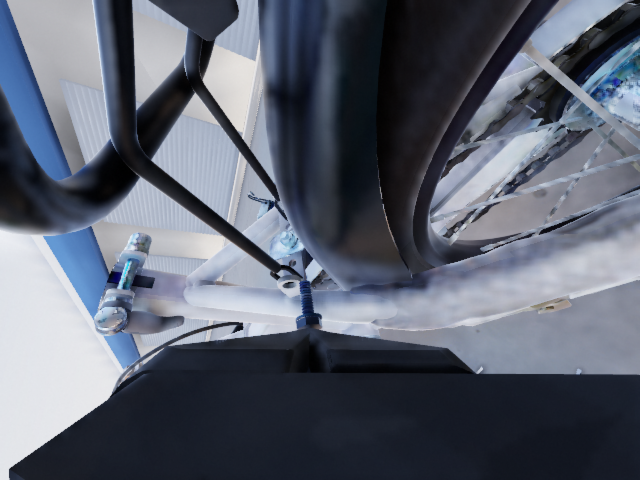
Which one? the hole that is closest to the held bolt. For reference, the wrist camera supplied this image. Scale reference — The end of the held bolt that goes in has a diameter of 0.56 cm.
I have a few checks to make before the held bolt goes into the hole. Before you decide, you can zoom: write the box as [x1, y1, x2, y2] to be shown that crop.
[250, 250, 350, 350]
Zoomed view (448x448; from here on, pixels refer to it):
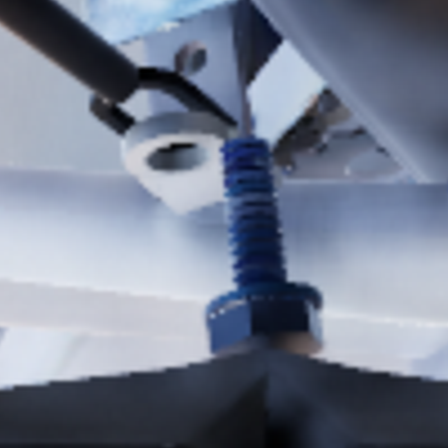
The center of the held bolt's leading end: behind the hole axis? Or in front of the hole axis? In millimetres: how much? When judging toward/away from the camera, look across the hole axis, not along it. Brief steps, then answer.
Leading end at (245, 148), hole at (178, 158)
Gap along the axis ≈ 2.3 mm
Pushed straight in, it lands at (243, 129)
Its miss has a component of 21.1 px toward the viewer
Scale that way ≈ 4.16 px/mm
Offset = 21.1 / 4.16 = 5.1 mm
=> In front, 5.1 mm
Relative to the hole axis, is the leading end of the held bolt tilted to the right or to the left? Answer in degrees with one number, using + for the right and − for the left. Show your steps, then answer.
Leading end at (245, 148)
20 mm back along its center line: (266, 334)
If it were straight, that would be at (265, 334)
The difference has a component of 0.5 px to the right
At about 10.33 px/mm, that's 0.5 / 10.33 = 0.0 mm
Its tail end leans asin(0.0 / 20) = 0° that way
=> 0
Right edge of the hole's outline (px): (210, 154)
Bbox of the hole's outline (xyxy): [146, 143, 210, 172]
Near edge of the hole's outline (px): (176, 143)
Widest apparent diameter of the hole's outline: 64 px
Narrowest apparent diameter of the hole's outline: 29 px
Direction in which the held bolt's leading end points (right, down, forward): [-0.14, -0.79, 0.60]
